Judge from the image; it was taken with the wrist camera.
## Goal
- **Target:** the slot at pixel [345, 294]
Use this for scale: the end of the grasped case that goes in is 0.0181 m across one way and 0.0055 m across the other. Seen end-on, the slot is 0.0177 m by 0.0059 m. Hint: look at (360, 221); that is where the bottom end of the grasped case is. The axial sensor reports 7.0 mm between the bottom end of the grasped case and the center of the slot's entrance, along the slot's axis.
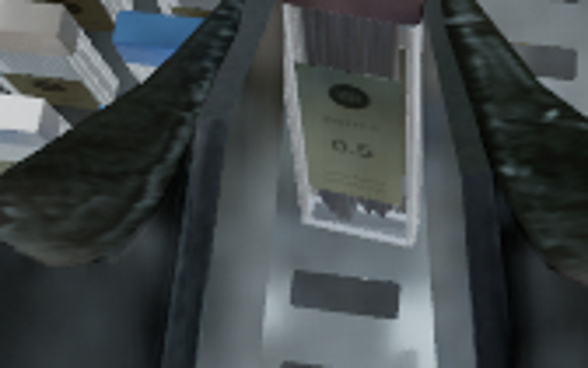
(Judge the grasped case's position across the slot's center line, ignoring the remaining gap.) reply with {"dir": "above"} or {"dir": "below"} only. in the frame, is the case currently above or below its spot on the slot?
{"dir": "above"}

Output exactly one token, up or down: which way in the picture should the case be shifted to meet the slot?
down

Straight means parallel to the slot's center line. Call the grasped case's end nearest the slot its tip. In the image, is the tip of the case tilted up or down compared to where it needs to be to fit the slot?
down

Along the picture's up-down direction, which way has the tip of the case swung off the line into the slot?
Downward

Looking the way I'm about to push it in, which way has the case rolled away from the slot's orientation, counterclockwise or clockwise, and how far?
Clockwise, 6°.

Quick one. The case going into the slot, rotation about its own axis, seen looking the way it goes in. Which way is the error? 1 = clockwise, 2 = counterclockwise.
1

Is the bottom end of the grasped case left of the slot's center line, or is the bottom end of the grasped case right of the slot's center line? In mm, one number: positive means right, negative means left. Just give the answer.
3

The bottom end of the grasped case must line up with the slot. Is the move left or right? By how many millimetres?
3 mm left

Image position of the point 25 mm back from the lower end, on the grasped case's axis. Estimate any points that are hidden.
(356, 146)

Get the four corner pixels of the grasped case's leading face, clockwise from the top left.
(310, 194), (420, 218), (413, 249), (301, 224)

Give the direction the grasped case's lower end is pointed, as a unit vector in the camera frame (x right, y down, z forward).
[0.07, 0.63, 0.78]

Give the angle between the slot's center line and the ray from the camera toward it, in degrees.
7

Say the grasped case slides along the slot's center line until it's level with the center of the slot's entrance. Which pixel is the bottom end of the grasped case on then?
(362, 228)
